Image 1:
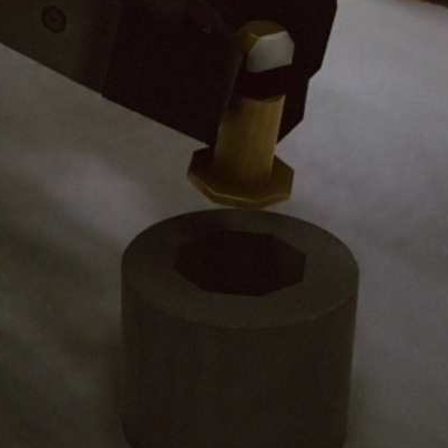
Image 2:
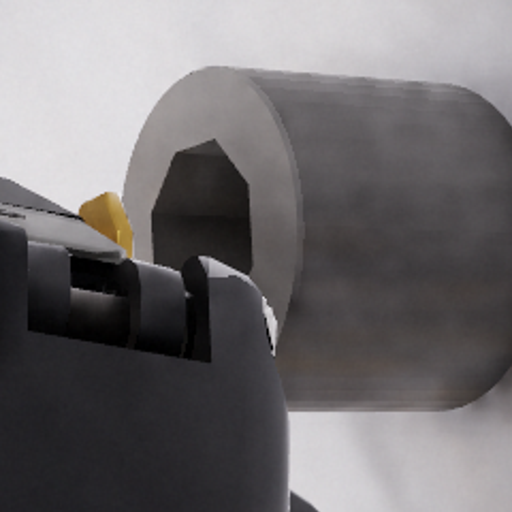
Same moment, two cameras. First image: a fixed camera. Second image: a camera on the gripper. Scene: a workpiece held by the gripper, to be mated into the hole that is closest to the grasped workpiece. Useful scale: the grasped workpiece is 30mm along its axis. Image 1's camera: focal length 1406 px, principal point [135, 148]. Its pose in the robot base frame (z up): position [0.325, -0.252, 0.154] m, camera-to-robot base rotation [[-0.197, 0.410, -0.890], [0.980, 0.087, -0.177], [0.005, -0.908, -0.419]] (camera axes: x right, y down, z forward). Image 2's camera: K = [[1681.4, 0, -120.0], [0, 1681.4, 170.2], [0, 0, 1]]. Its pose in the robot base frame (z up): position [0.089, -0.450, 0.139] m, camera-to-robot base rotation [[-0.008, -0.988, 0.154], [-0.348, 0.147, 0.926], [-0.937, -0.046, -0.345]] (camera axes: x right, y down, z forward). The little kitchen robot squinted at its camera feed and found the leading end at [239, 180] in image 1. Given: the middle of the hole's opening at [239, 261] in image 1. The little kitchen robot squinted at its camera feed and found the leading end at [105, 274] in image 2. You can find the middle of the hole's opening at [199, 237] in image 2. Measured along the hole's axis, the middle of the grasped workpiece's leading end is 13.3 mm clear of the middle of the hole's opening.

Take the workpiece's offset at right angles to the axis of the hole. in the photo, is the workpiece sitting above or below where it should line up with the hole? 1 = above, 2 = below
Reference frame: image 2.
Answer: 2
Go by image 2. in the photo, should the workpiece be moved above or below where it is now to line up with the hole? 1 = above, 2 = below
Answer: 1
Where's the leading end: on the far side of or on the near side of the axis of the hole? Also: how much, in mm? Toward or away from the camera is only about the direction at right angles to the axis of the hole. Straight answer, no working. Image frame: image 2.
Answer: Near side, 1.7 mm
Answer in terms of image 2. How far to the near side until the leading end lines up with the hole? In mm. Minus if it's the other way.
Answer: -1.7
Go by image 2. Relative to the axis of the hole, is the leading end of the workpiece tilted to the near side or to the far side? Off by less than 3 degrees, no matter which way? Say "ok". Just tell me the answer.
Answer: Near side
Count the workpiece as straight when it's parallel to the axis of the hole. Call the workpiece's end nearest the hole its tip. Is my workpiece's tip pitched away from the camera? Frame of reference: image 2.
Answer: No.
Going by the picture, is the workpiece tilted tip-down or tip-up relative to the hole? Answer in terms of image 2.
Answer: tip-down
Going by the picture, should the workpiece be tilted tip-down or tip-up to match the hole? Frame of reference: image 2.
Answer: tip-up
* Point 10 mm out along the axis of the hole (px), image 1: [242, 210]
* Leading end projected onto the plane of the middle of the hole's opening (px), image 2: [205, 277]
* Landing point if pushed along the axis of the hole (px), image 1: [237, 248]
